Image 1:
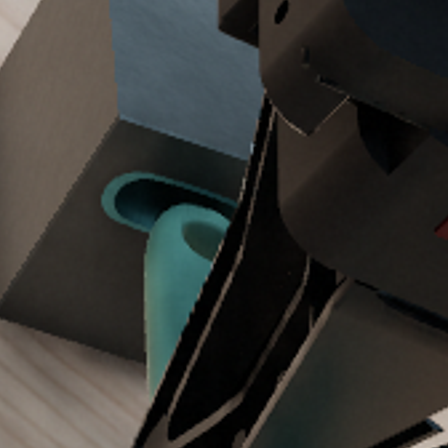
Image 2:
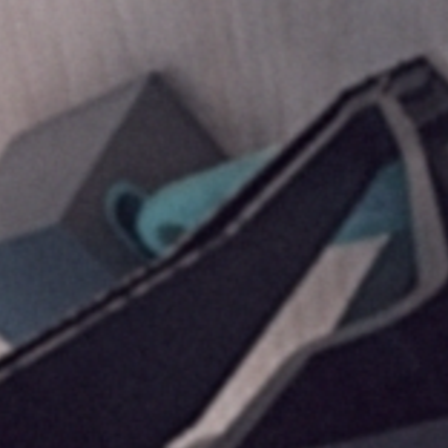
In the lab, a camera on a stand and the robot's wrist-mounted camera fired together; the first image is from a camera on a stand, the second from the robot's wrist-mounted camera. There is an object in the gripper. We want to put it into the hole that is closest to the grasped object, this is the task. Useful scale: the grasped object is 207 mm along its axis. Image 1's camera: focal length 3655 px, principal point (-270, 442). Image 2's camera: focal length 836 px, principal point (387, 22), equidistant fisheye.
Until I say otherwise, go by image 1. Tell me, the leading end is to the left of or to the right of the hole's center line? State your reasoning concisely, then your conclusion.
Leading end at (195, 215), hole at (179, 212)
Gap along the axis ≈ 2.0 mm
Pushed straight in, it lands at (194, 205)
Its miss has a component of 16.1 px right
Scale that way ≈ 7.9 px/mm
Offset = 16.1 / 7.9 = 2.0 mm
Answer: Right
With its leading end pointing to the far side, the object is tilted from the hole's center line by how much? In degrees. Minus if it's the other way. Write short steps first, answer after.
If it were straight, the object would be seen about 42° from end-on
It's seen about 40° from end-on
Its back end leans 42 - 40 = 2° to the near side, so its leading end points to the far side
Answer: 2
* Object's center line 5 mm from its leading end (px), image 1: (198, 241)
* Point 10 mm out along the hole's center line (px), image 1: (184, 265)
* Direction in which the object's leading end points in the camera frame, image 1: [0.02, -0.69, 0.73]
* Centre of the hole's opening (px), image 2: (152, 235)
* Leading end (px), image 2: (151, 236)
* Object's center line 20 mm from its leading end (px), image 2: (244, 213)
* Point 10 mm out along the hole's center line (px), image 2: (195, 222)
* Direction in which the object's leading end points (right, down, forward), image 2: [-0.83, 0.32, 0.45]
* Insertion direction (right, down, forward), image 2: [-0.83, 0.35, 0.44]
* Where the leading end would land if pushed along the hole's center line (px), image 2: (142, 238)
